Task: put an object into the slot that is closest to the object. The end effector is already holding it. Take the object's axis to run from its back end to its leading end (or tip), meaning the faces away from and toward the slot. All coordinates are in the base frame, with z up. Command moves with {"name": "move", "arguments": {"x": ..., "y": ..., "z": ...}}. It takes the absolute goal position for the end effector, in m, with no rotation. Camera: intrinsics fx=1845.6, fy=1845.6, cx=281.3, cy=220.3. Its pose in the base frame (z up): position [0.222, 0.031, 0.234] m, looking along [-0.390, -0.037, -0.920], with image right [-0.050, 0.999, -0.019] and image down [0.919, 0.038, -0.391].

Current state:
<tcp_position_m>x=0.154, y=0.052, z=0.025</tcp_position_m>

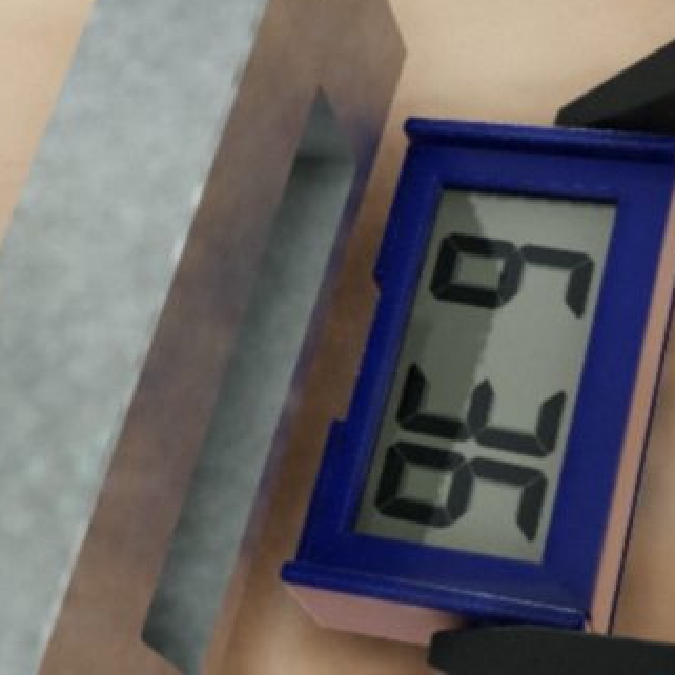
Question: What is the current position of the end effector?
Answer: x=0.154, y=0.052, z=0.025
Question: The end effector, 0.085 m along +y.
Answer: {"name": "move", "arguments": {"x": 0.154, "y": 0.137, "z": 0.025}}
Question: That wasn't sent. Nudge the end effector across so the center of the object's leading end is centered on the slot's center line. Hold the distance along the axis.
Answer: {"name": "move", "arguments": {"x": 0.164, "y": 0.044, "z": 0.047}}
